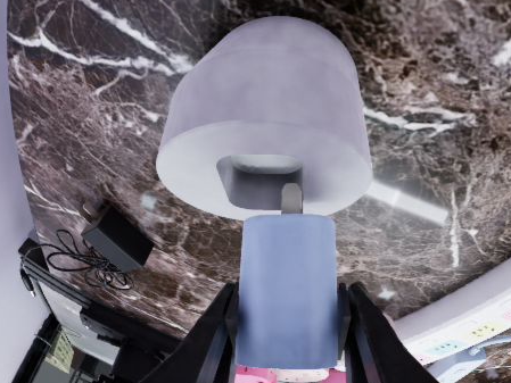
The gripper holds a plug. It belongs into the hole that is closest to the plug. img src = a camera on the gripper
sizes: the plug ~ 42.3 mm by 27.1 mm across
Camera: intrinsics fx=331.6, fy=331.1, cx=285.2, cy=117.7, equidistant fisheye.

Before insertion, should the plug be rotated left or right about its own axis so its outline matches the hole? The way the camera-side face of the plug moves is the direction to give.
right
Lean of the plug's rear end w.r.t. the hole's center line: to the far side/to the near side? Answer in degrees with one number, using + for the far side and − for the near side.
1
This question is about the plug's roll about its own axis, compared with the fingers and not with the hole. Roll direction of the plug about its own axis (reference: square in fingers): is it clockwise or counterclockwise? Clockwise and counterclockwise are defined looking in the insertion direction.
counterclockwise
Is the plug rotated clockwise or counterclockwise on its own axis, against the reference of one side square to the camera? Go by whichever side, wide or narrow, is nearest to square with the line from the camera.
counterclockwise
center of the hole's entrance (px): (263,187)
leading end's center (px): (293,191)
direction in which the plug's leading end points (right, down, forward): [0.02, -0.80, 0.59]
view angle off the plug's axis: 66°
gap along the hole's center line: 1.5 mm
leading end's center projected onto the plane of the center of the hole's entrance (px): (293,187)
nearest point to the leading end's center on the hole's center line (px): (263,190)
